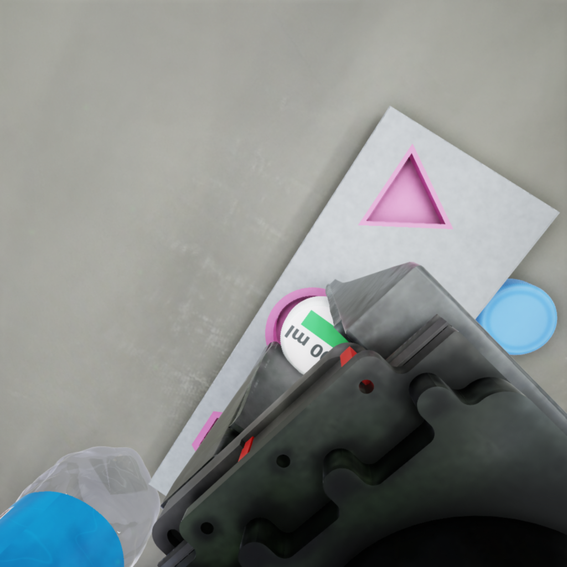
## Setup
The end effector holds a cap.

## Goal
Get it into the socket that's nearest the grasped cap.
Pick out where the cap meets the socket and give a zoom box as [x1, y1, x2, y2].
[230, 210, 440, 420]
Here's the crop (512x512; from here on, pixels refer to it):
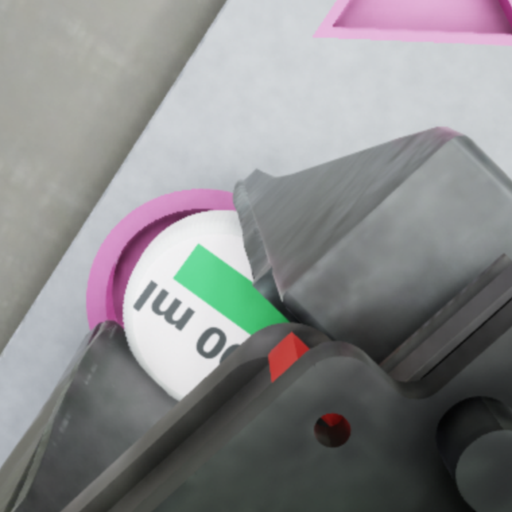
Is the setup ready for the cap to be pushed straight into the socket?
No. Swing the cap's tail end 4° away from the viewer, pivoting on its leading end. Shift the cap 3.2 mm to the left and 5.1 mm away from the viewer. Then push it straight in.
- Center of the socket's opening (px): (203,306)
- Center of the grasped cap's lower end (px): (223,302)
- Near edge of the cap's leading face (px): (244,212)
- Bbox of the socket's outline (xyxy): [105, 209, 305, 401]
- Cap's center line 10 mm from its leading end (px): (219,316)
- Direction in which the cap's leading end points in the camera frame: [0.15, -0.10, 0.98]
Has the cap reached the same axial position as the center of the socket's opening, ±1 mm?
No
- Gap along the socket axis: 11.2 mm
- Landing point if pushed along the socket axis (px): (226,285)
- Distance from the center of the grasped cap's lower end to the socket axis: 6.0 mm
